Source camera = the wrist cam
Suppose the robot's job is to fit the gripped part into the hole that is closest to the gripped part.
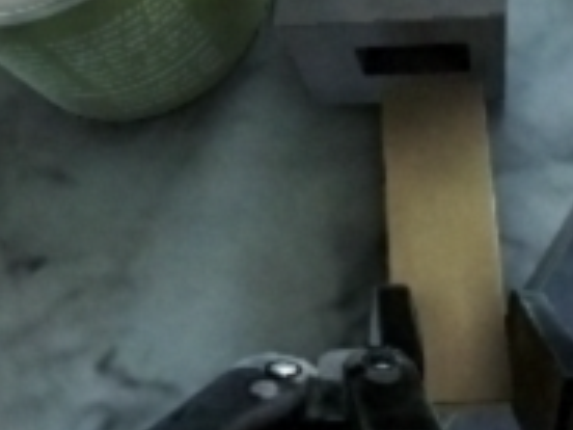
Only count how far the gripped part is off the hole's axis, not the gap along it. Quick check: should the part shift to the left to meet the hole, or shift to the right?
It should shift to the left.

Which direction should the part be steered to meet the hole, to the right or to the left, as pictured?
It should be steered to the left.

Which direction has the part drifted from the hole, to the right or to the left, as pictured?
It has drifted to the right.

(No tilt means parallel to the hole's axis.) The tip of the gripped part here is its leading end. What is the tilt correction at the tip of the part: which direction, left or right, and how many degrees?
Right, 5°

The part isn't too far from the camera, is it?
Yes, it is.

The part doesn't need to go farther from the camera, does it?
No, it doesn't.

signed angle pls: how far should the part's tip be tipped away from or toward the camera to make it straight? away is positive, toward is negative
-7°

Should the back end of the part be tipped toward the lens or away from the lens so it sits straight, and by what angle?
Away from the lens, 7°

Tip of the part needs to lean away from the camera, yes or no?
No

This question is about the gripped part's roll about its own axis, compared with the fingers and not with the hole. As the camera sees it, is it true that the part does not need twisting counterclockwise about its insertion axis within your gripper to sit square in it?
Yes
